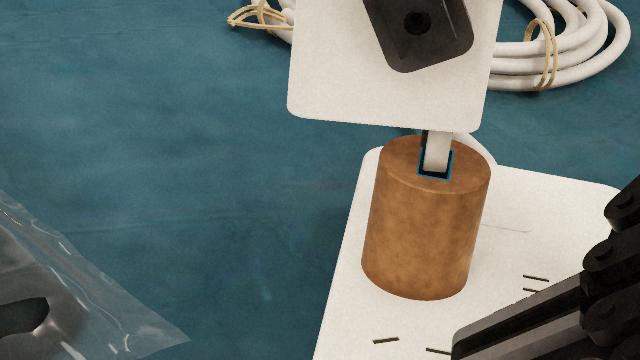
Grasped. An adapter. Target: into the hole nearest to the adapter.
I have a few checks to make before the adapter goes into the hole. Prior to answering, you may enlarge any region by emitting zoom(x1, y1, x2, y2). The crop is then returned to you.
zoom(330, 20, 510, 200)
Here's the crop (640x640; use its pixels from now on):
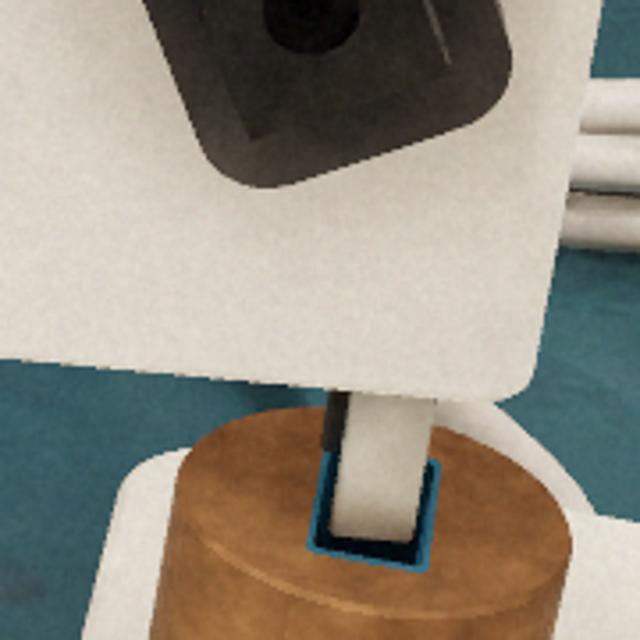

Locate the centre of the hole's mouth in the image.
[375, 505]

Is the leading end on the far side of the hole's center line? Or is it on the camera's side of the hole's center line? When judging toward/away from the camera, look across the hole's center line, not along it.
camera's side

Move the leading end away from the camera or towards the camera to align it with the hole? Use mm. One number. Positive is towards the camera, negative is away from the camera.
-2.3

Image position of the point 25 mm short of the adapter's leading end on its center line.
[413, 201]

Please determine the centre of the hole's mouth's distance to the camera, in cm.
35.3 cm

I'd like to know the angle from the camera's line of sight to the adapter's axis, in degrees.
61 degrees

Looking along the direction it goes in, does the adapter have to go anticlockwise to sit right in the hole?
No

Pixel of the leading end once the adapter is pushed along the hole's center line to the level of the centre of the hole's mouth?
[360, 517]

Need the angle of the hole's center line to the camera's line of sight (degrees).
61 degrees

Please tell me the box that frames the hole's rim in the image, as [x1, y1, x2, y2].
[312, 445, 435, 567]

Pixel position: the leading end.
[364, 494]

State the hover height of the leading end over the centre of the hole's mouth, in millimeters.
2.0 mm

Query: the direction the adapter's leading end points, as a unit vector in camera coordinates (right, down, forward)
[-0.10, 0.85, 0.52]

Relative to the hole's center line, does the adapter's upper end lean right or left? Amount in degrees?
left, 2 degrees

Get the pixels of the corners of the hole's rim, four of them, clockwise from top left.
[330, 445], [435, 465], [422, 567], [312, 546]

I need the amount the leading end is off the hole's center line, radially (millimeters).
2.5 mm
